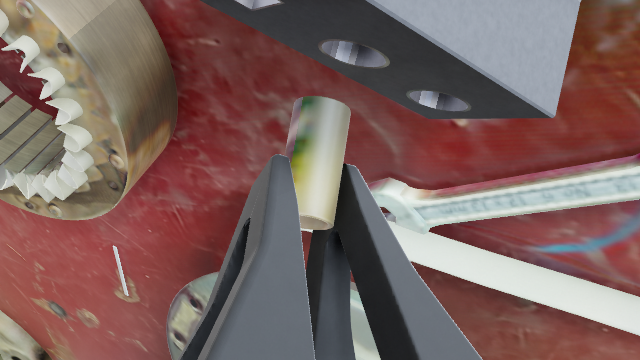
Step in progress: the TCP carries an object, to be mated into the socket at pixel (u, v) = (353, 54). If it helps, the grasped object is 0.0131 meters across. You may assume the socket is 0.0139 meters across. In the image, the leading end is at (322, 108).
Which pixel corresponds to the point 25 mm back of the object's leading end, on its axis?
(304, 212)

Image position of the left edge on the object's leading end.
(294, 102)

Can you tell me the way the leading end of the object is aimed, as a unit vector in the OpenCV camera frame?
[0.15, -0.94, 0.29]

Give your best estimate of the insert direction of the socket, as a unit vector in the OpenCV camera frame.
[0.25, -0.96, 0.12]

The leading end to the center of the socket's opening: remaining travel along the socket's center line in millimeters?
10.1 mm

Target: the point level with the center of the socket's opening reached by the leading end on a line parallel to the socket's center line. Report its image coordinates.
(333, 66)

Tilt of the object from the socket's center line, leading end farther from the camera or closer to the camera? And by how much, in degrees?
farther, 10°

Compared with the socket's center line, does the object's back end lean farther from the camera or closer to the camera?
closer

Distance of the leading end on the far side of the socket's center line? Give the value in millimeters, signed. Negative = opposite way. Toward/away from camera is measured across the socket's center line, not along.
12.5
